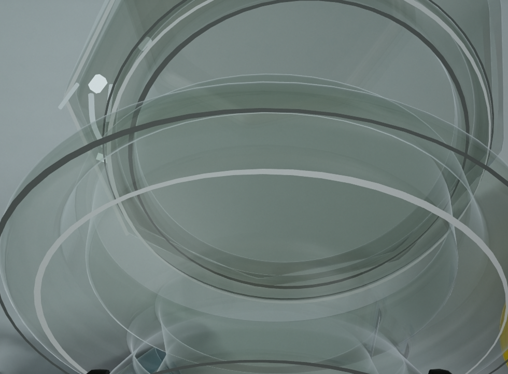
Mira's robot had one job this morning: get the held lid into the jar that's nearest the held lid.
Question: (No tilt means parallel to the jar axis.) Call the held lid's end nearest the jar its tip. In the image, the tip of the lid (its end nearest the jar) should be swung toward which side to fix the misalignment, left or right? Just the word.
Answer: left
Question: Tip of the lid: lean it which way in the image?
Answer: Left
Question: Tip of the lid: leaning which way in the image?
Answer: Right
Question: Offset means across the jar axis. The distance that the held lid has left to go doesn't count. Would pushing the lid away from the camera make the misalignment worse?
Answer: No
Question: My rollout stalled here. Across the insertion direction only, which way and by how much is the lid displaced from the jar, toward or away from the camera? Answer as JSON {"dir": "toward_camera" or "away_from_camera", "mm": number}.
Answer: {"dir": "toward_camera", "mm": 7.5}
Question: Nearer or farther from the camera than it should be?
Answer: nearer
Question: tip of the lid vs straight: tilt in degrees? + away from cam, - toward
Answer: -12°
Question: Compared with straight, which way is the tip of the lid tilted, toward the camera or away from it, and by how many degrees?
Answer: Toward the camera, 12°
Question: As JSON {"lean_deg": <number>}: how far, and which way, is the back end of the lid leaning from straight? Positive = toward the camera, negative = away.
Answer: {"lean_deg": -12}
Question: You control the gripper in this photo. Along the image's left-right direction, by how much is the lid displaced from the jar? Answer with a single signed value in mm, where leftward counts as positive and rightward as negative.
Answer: +8.4 mm
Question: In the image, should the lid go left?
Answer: No
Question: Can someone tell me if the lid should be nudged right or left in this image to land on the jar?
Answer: It should be nudged right.
